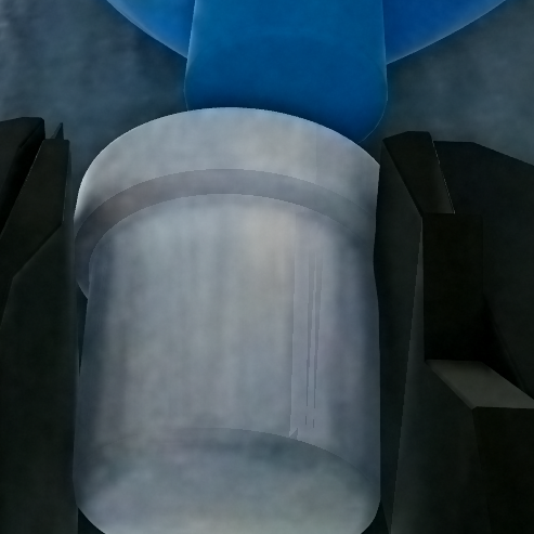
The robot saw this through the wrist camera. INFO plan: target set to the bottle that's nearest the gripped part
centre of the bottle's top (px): [284, 101]
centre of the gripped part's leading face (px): [237, 211]
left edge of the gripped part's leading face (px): [79, 203]
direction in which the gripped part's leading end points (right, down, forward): [0.06, -0.67, 0.74]
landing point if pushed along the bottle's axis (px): [240, 178]
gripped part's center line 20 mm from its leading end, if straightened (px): [219, 458]
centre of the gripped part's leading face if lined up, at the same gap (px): [283, 135]
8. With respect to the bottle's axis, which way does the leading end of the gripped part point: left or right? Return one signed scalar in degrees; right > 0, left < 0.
-1.2
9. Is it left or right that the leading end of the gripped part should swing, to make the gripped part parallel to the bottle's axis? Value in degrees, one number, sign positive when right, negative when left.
1.2
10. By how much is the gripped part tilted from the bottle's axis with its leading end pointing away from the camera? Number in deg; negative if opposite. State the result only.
1.1
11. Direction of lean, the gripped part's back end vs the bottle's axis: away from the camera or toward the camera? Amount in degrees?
toward, 1.1°
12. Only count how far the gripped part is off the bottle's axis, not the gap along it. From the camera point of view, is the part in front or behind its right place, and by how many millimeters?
Behind, 10 mm
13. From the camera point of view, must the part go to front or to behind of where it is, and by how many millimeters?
To front, 10 mm
